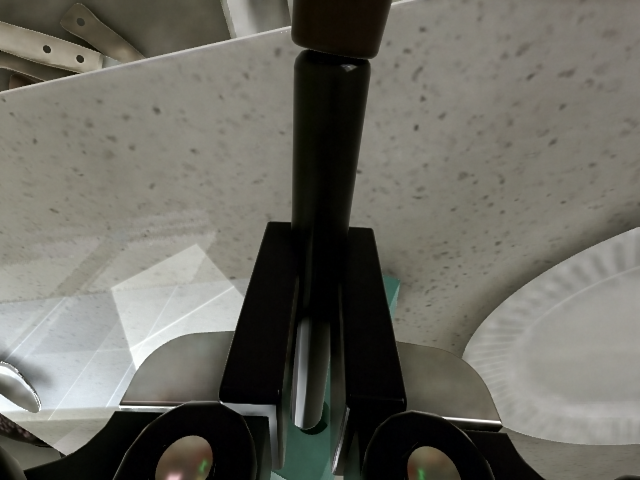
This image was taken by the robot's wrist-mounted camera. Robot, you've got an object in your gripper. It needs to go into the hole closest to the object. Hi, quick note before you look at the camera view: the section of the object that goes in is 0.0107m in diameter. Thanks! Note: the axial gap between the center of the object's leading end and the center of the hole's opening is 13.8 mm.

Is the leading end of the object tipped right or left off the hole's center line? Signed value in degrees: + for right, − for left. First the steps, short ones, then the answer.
Leading end at [305, 413]
50 mm back along its center line: [312, 311]
If it were straight, that would be at [296, 309]
The difference has a component of 15.4 px right
At about 4.35 px/mm, that's 15.4 / 4.35 = 3.5 mm
Its back end leans asin(3.5 / 50) = 4° that way, so its leading end points left
So: -4
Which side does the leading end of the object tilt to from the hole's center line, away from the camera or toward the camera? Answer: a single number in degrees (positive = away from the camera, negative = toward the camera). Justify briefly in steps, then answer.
If it were straight, the object would be seen about 25° from end-on
It's seen about 24° from end-on
Its back end leans 25 - 24 = 1° toward the camera, so its leading end points away from the camera
So: 1
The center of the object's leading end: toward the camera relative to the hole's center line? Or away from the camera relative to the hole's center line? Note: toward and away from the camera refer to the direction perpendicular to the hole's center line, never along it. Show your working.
Leading end at [305, 413], hole at [312, 414]
Gap along the axis ≈ 13.8 mm
Pushed straight in, it lands at [306, 433]
Its miss has a component of 17.5 px toward the camera
Scale that way ≈ 2.95 px/mm
Offset = 17.5 / 2.95 = 5.9 mm
So: Toward
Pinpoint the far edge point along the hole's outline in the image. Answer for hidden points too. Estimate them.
[310, 396]
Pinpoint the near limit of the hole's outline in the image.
[313, 434]
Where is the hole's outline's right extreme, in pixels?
[330, 413]
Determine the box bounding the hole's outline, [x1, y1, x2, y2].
[294, 396, 330, 434]
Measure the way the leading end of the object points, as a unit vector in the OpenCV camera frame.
[-0.06, 0.80, 0.60]
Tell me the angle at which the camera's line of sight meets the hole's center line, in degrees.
25
